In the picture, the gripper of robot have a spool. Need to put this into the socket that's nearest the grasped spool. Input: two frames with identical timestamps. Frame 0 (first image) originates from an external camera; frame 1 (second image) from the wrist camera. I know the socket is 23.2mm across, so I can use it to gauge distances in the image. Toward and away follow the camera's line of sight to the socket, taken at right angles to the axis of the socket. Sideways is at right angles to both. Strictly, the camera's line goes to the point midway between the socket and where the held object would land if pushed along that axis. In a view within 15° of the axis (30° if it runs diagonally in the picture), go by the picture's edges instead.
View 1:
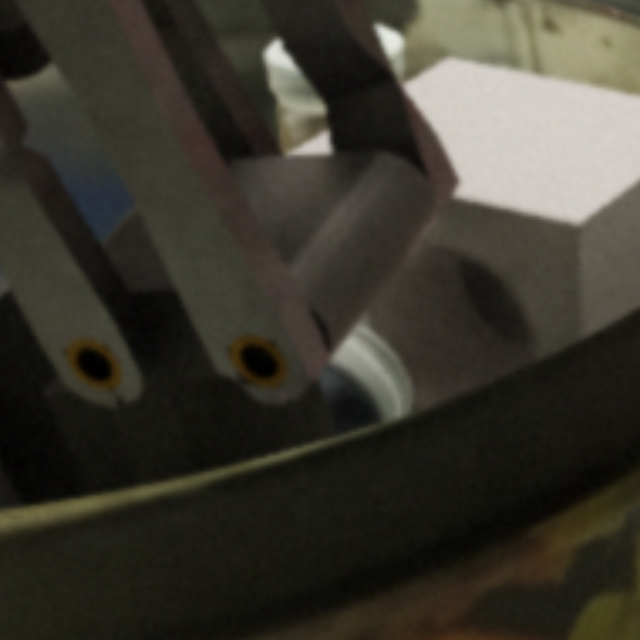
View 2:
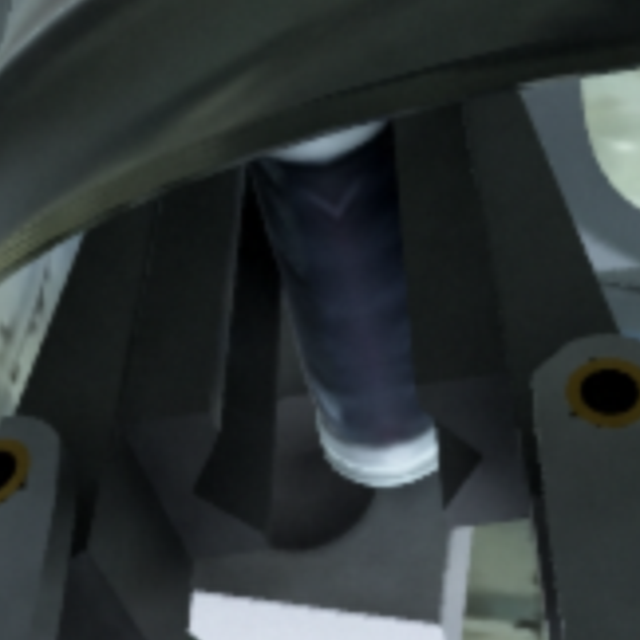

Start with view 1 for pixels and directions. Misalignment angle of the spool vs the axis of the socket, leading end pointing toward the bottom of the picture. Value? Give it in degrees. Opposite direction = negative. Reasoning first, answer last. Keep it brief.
Leading end at (338, 368)
10 mm back along its center line: (302, 423)
If it were straight, that would be at (291, 401)
The difference has a component of 24.6 px toward the bottom of the picture
At about 8.45 px/mm, that's 24.6 / 8.45 = 2.9 mm
Its rear end leans asin(2.9 / 10) = 17° that way, so its leading end points toward the top of the picture
Answer: -17
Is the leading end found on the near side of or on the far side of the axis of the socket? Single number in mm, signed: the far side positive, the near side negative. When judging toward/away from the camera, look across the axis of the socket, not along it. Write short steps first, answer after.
View 1: leading end at (338, 368), socket at (450, 335)
View 2: leading end at (392, 430), socket at (299, 469)
Let g be the gap along the axis, d the offset away from view 1's camera, and s the offset downward in view 1
s ≈ -4.8 mm
In view 1 it looks 13.2 mm out along the axis: 0.65 g + 0.76 d + 0.01 s = 13.2
In view 2 it looks 14.0 mm across the axis (right is positive): 0.99 d - 0.13 s = 14.0
Solving: g = 4.6 mm, d = 13.5 mm
Answer: 13.5
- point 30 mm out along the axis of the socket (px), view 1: (310, 439)
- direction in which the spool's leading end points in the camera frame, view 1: [0.33, -0.65, 0.68]
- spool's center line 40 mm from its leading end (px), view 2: (339, 205)
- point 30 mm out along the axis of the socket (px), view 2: (256, 376)
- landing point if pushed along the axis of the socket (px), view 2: (395, 443)
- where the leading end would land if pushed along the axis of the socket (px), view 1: (358, 353)
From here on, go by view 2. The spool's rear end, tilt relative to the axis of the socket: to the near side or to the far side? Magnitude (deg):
far side, 18°
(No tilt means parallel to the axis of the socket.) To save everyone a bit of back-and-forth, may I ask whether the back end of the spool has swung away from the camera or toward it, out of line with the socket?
Away
